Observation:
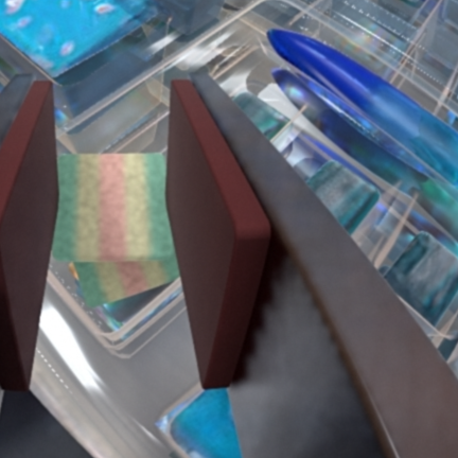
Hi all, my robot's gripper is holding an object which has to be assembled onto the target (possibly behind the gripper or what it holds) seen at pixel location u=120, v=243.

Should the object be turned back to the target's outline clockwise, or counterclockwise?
counterclockwise

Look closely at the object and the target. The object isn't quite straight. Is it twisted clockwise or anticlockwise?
clockwise

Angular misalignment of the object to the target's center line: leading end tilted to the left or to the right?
Left

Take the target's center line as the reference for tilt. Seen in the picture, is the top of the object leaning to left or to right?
right

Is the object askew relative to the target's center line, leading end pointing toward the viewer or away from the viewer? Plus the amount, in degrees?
0 deg

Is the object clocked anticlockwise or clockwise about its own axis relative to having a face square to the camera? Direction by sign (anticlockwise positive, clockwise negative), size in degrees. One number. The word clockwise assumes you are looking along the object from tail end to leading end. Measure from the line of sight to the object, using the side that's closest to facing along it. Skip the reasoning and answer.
2

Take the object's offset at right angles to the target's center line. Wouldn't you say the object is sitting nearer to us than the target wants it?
No

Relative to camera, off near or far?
Far

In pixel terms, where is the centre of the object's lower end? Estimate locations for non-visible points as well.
[112, 208]

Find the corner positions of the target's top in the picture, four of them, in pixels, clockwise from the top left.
[58, 215], [149, 185], [187, 272], [86, 307]

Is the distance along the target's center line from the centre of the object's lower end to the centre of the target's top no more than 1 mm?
No

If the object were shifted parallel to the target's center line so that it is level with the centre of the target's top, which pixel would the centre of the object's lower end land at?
[117, 236]
